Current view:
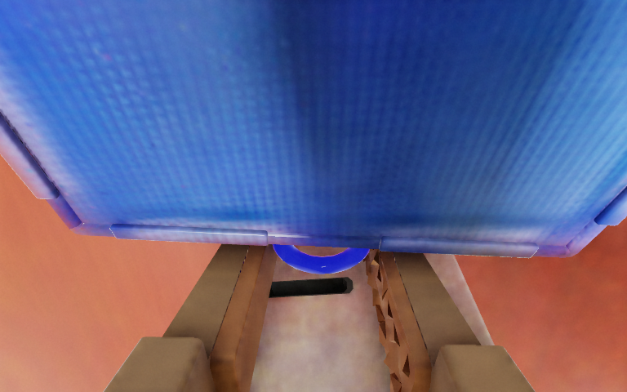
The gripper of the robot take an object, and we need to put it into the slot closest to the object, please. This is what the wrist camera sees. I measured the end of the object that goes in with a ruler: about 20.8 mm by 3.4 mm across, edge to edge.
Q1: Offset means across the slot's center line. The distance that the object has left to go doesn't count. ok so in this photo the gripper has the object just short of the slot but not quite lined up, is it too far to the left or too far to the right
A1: too far to the right
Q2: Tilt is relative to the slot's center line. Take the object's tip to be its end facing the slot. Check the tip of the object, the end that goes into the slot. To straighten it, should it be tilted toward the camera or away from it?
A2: Toward the camera
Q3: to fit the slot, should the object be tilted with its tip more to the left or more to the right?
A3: right
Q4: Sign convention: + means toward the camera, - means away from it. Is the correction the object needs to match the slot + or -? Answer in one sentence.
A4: The correction is -.
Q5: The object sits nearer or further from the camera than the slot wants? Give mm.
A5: Nearer, 2 mm.
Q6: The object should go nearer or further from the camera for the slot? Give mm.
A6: Further, 2 mm.
